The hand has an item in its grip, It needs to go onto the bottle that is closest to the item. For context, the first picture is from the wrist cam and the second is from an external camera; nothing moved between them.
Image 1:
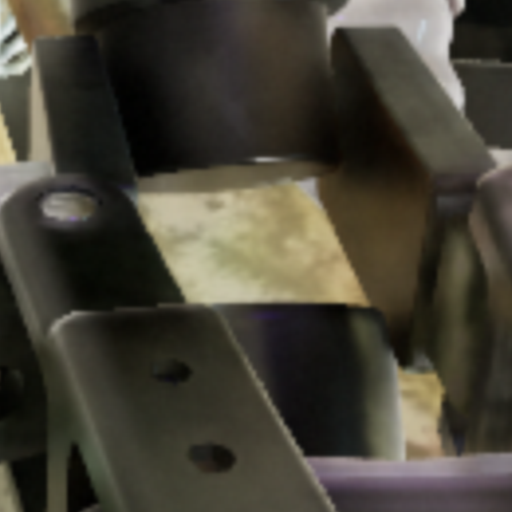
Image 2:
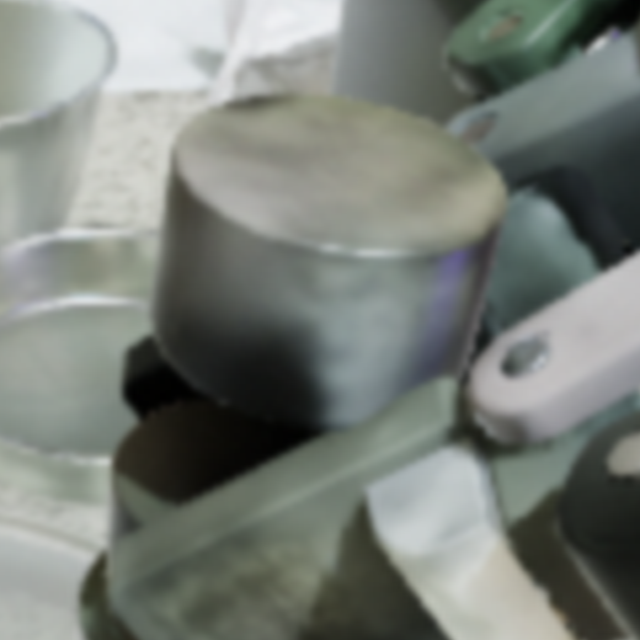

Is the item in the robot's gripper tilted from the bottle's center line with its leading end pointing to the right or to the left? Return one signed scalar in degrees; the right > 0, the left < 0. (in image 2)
-5
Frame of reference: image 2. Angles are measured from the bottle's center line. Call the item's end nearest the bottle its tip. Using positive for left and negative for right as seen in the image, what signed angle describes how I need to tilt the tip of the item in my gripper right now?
-5°
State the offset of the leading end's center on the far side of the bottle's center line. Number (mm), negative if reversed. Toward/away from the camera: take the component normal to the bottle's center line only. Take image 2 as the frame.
2
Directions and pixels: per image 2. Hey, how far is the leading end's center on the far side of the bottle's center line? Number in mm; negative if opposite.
2
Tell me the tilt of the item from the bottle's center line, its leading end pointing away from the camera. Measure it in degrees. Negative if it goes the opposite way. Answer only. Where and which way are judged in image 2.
-3
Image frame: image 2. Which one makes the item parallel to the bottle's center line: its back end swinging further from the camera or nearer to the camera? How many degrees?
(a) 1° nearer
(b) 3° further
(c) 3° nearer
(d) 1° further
c
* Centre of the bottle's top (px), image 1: (224, 180)
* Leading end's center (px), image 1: (238, 319)
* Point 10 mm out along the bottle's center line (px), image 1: (233, 272)
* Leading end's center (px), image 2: (304, 342)
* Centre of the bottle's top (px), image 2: (234, 471)
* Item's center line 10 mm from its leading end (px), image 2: (322, 251)
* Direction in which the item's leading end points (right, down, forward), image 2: [-0.10, 0.85, 0.51]
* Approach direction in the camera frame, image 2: [-0.01, 0.83, 0.55]
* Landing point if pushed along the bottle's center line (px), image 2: (291, 467)
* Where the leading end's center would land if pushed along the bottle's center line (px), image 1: (224, 173)
